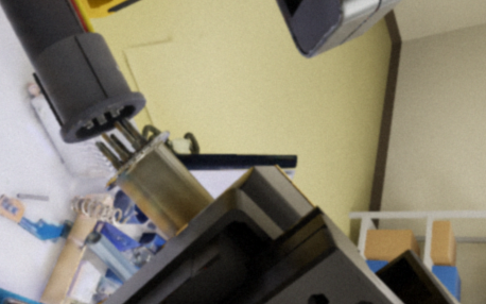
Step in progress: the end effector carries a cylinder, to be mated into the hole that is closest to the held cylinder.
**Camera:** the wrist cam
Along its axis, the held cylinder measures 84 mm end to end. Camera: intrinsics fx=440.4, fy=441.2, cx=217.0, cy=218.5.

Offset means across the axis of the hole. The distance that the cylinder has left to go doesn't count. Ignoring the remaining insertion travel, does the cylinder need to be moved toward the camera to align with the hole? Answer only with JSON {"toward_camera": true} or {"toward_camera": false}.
{"toward_camera": true}
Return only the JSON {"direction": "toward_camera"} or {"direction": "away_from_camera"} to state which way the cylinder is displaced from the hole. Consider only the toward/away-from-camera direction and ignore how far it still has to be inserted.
{"direction": "away_from_camera"}
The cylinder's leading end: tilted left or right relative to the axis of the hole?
left
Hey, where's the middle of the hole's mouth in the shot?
[105, 122]
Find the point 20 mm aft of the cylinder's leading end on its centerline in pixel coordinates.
[151, 175]
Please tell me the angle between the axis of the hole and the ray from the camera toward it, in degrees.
77°
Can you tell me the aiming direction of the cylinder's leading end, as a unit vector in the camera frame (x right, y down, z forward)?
[-0.67, -0.73, -0.12]
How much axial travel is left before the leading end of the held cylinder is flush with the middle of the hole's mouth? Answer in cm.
0.27 cm
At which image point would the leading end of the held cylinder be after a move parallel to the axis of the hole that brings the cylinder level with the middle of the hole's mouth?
[105, 123]
